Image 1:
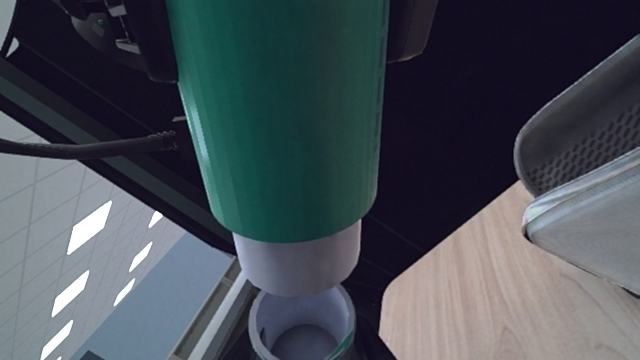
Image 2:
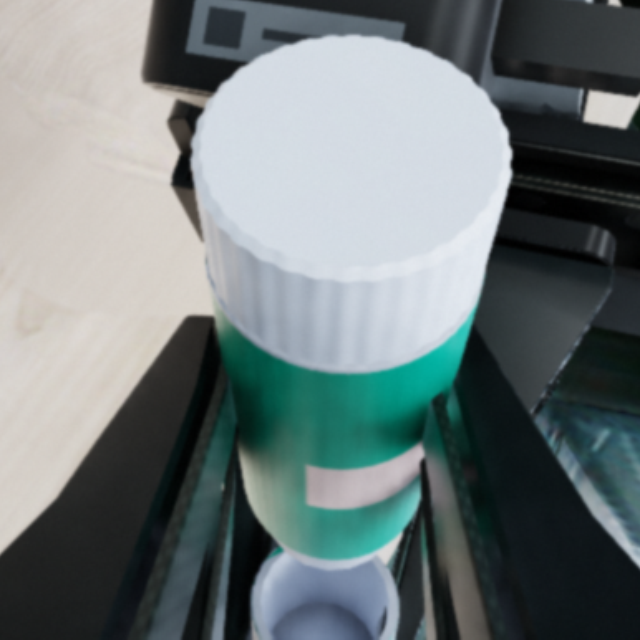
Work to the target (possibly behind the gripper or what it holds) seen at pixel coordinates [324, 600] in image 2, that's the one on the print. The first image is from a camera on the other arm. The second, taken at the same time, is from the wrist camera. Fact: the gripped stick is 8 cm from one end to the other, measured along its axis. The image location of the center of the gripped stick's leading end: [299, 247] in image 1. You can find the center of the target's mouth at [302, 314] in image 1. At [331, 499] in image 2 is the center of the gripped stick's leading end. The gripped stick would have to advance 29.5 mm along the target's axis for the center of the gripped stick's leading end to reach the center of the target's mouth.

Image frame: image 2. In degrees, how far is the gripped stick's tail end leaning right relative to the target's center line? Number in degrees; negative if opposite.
-0.2

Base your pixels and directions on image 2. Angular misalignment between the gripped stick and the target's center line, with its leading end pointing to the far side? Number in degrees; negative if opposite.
+9.0

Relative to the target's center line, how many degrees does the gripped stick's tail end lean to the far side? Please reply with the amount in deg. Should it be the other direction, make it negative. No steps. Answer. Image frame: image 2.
-9.0

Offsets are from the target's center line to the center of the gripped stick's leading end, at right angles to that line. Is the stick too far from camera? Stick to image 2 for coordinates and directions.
Yes

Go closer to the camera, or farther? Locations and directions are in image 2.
Closer.
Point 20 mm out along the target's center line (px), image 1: [298, 265]
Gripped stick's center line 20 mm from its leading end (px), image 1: [289, 140]
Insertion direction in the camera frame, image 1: [0.00, 0.74, 0.68]
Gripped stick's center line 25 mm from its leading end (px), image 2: [334, 432]
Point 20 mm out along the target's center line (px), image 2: [327, 547]
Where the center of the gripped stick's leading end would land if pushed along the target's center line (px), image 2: [326, 583]
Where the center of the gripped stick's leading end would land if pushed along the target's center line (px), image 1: [304, 326]
